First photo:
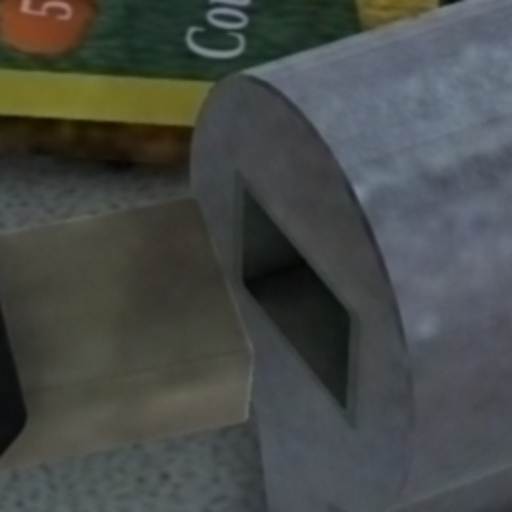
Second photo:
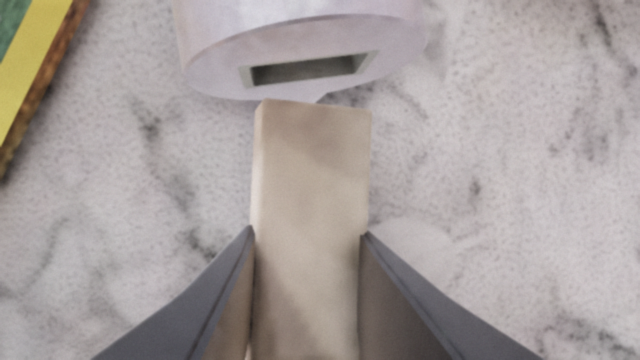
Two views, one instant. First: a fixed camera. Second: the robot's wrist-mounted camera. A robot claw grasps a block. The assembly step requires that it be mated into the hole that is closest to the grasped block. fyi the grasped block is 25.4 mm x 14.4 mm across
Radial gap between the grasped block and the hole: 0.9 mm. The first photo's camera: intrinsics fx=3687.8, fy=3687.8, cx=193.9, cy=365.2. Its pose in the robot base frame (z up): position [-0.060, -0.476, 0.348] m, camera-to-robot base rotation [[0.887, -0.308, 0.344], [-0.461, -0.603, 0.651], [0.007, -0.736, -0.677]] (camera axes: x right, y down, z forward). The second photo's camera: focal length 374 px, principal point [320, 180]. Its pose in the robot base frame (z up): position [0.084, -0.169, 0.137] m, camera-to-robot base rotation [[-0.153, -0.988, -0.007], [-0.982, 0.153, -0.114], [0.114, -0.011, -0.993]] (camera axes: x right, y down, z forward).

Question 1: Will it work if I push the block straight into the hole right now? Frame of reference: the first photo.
Not yet. Swing the block's back end 8° down in the image and 9° towards the camera, pivoting on its leading end. Twist it 11° counterclockwise, as seen from its back end. Move the block 0.17 cm down in the image and 0.11 cm away from the camera. Then slide it straight in.
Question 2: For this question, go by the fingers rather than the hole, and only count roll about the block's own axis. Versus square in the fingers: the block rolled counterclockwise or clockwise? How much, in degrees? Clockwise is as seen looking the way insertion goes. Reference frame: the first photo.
clockwise, 12°
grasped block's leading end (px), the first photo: [223, 307]
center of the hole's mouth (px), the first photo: [294, 298]
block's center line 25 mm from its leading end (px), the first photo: [24, 346]
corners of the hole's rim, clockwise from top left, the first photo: [243, 185], [350, 314], [346, 412], [242, 283]
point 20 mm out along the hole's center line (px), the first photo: [149, 348]
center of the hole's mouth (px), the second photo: [307, 70]
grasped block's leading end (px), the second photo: [312, 108]
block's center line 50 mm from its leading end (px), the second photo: [302, 319]
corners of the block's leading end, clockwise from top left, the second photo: [263, 96], [373, 108], [350, 118], [254, 108]
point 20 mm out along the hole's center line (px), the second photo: [319, 152]
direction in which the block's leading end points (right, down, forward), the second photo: [0.05, -1.00, 0.01]
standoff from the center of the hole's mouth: 0.97 cm
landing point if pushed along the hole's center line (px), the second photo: [305, 68]
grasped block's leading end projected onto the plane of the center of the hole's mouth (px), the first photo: [293, 283]
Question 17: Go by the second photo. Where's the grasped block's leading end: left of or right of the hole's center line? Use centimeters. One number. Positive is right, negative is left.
-0.02
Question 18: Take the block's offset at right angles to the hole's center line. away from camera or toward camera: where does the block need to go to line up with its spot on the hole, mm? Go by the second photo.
away from camera, 2.0 mm
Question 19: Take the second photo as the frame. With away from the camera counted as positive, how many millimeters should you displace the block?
2.0 mm
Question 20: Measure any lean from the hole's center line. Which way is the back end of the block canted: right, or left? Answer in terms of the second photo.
It's canted left.
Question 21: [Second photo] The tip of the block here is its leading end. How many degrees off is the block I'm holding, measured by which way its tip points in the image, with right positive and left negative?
11°
